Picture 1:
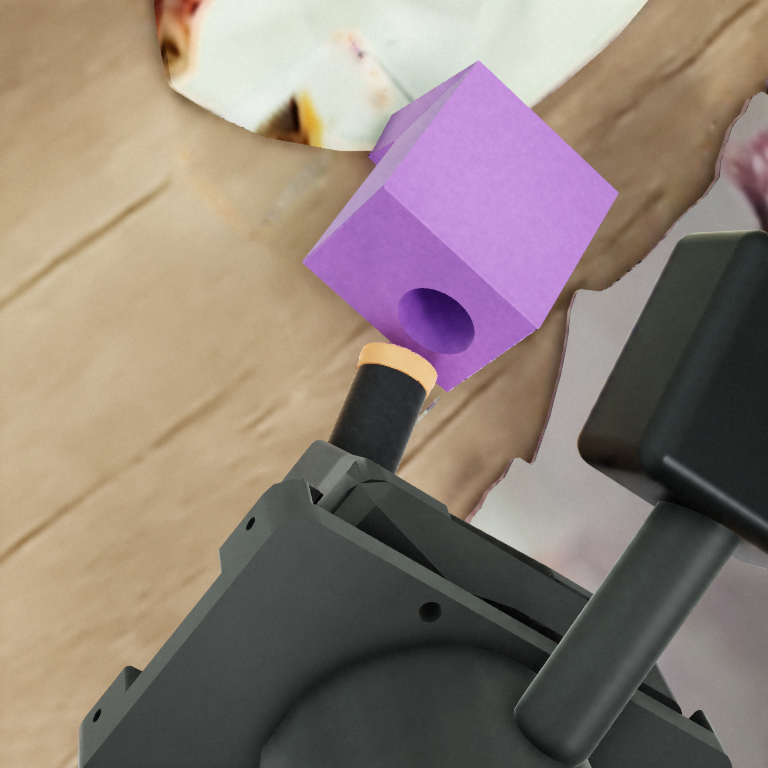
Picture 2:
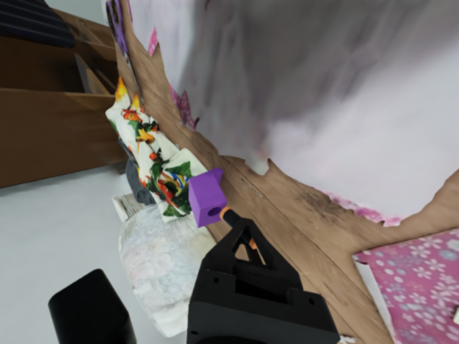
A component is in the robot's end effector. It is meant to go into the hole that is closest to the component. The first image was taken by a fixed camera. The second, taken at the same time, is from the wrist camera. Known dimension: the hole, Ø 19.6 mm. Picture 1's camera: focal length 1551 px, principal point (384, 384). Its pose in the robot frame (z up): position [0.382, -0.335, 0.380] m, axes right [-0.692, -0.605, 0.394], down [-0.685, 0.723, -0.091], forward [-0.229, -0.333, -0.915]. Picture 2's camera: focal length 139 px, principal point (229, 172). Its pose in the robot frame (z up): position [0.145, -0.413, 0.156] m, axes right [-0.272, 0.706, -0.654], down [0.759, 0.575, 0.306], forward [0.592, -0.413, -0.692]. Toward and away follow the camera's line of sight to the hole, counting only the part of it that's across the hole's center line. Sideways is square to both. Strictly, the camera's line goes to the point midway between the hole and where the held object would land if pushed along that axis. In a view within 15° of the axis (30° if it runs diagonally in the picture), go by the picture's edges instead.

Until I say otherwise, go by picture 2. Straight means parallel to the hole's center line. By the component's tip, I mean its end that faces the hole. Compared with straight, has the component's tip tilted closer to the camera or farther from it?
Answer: Farther from the camera.

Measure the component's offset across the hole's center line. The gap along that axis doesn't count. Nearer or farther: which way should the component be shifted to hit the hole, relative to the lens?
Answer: Nearer

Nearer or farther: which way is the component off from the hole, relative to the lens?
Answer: Farther

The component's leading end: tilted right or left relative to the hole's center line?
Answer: Left

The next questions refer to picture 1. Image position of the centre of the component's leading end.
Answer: (400, 361)

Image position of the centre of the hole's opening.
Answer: (435, 321)

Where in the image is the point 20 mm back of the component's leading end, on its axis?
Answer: (370, 435)

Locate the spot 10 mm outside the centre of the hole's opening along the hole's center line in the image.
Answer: (417, 348)

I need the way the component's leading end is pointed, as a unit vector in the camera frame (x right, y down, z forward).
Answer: [0.35, -0.86, 0.37]

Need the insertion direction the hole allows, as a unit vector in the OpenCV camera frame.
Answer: [0.43, -0.64, 0.63]

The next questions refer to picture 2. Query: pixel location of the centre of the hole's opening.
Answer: (214, 211)

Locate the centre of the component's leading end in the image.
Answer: (224, 212)

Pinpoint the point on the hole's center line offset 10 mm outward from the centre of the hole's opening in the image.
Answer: (217, 218)

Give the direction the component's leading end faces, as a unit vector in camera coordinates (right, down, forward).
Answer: [-0.67, -0.39, 0.63]

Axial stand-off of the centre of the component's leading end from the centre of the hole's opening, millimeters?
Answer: 6 mm

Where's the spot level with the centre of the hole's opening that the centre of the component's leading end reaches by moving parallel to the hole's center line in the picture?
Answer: (223, 208)

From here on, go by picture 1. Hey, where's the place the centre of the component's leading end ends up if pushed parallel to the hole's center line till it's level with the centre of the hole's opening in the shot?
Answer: (410, 346)

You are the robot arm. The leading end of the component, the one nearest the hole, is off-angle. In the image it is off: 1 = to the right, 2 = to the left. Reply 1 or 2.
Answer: 2

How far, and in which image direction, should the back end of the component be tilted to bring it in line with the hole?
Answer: 10° to the left
